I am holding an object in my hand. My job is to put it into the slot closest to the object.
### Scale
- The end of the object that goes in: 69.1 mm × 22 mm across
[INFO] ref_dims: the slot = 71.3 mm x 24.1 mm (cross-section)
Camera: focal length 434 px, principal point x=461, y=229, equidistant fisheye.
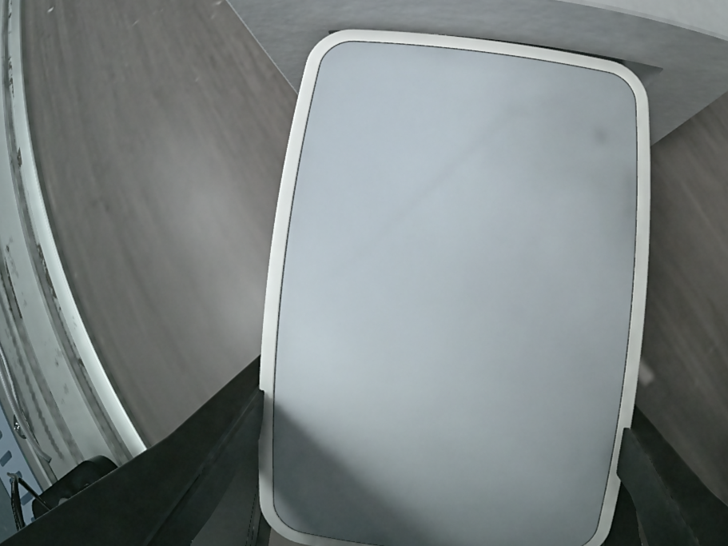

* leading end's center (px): x=479, y=64
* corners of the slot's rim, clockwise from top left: x=327, y=30, x=664, y=68, x=624, y=109, x=350, y=80
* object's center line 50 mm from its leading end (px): x=457, y=297
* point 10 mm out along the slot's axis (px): x=491, y=107
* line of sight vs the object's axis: 60.3°
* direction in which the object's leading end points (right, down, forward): [0.10, -0.99, 0.13]

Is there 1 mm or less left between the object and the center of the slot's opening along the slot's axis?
yes
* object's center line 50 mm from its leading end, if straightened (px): x=458, y=297
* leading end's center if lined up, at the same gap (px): x=494, y=71
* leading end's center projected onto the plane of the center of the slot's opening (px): x=480, y=61

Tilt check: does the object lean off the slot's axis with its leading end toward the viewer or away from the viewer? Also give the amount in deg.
away, 0.5°

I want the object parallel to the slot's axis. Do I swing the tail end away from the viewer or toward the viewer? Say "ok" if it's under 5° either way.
ok

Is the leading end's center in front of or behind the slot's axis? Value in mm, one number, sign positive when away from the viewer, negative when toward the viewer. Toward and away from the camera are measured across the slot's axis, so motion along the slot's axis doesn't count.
-2.6

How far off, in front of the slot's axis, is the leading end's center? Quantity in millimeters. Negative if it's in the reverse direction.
2.6

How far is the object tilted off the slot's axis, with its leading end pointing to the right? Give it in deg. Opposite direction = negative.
0.3

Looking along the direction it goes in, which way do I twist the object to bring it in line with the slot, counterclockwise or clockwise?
Twist it 1.6° counterclockwise.

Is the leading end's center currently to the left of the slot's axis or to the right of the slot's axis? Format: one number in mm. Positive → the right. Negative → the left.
-3.4

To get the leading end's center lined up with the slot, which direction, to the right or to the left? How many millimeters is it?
right, 3.4 mm
